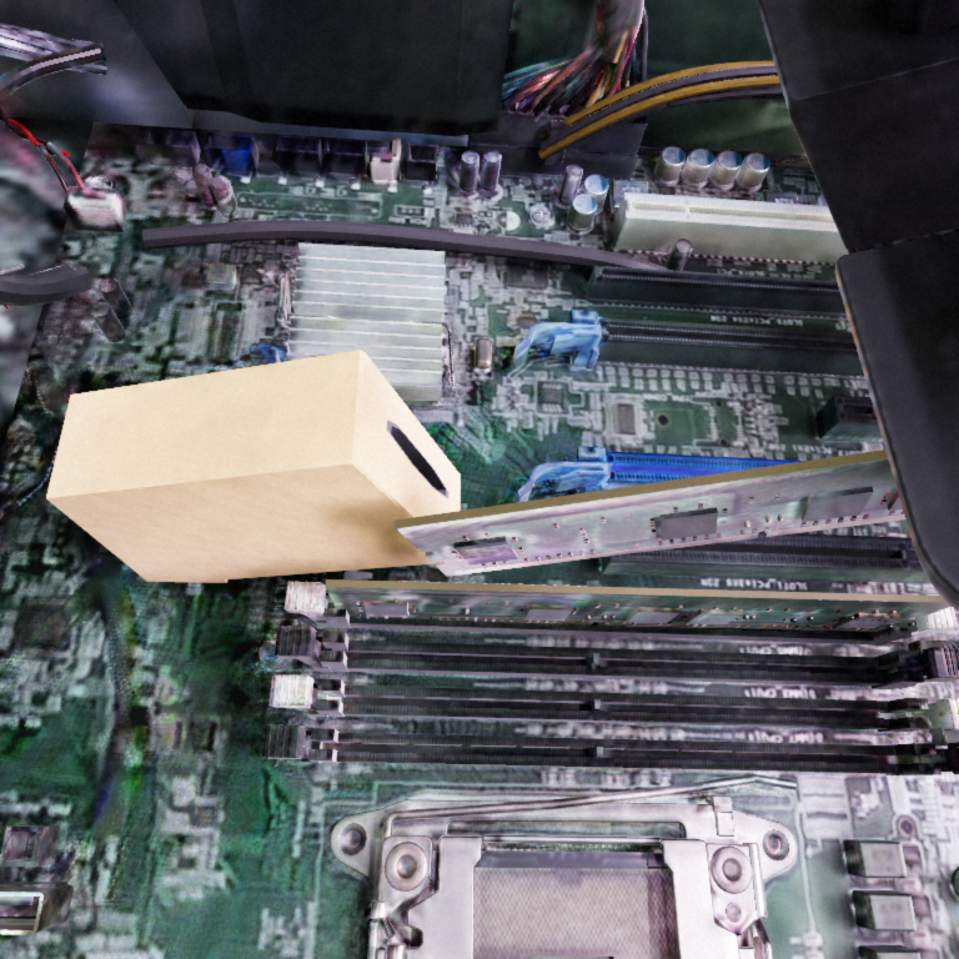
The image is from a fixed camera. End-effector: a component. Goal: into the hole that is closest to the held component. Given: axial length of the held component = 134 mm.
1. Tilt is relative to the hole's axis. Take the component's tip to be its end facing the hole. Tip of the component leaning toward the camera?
Yes
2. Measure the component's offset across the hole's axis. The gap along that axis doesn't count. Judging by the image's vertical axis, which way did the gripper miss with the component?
Down
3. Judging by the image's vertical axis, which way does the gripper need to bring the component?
Up
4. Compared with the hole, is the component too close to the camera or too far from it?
Too close
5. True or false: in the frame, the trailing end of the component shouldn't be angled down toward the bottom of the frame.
False
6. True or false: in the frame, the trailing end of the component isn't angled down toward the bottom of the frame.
True
